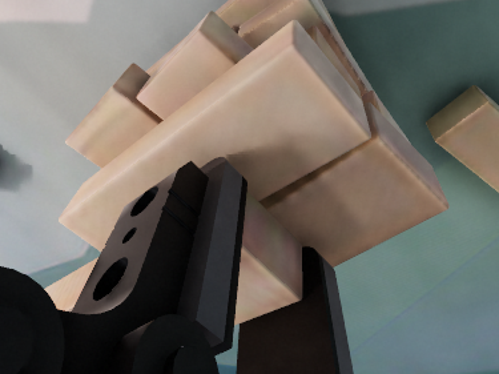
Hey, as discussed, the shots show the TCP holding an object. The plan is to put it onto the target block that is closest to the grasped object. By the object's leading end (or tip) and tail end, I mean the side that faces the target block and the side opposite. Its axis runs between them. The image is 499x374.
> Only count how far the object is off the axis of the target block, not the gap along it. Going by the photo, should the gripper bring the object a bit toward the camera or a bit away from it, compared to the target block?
A bit toward the camera, 31.4 mm.
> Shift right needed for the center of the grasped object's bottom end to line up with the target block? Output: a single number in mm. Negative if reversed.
1.5
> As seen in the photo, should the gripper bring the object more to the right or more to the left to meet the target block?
It should bring it more to the right.
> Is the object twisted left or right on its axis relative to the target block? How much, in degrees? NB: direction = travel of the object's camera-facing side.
2° right
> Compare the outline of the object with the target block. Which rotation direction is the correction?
Counterclockwise
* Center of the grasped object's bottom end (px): [157, 269]
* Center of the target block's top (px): [193, 185]
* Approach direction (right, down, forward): [0.11, -0.53, 0.84]
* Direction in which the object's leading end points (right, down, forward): [0.10, -0.52, 0.85]
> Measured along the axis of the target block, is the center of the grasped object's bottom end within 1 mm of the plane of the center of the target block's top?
Yes
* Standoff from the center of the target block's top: 1.0 mm
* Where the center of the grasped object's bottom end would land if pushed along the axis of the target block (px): [158, 266]
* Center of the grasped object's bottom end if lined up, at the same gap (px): [192, 188]
